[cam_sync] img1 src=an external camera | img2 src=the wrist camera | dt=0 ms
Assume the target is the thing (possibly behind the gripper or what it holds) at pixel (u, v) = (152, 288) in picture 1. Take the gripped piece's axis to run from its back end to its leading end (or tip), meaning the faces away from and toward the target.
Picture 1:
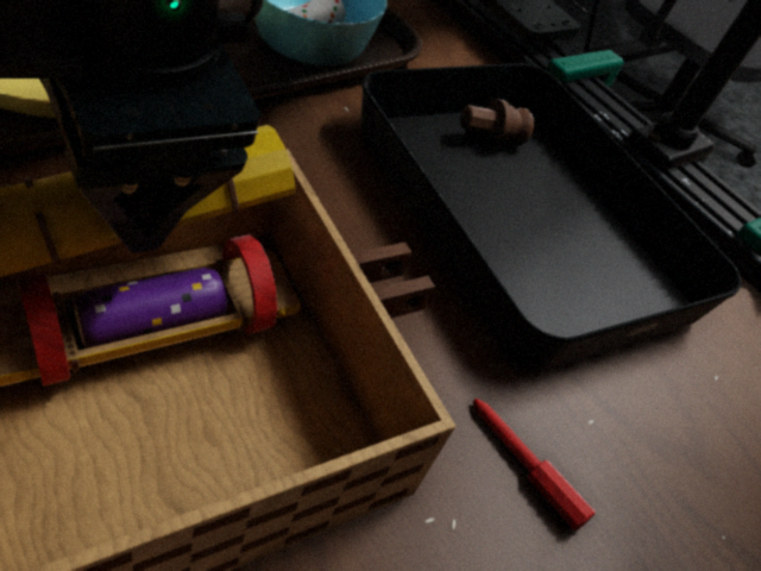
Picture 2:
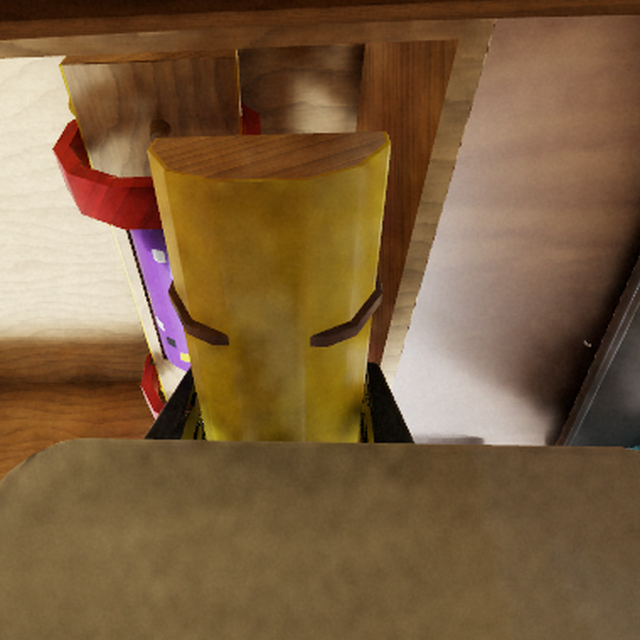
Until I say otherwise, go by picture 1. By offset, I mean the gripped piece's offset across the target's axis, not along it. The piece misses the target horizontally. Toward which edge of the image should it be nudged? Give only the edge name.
right
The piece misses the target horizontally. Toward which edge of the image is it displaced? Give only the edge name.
left
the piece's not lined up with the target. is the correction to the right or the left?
to the right
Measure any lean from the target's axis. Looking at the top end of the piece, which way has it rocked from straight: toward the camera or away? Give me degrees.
Toward the camera, 7°
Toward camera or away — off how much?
27.8 mm away from the camera.
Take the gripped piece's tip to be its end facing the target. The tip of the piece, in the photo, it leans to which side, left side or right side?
right
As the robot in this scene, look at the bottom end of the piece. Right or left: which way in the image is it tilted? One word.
right
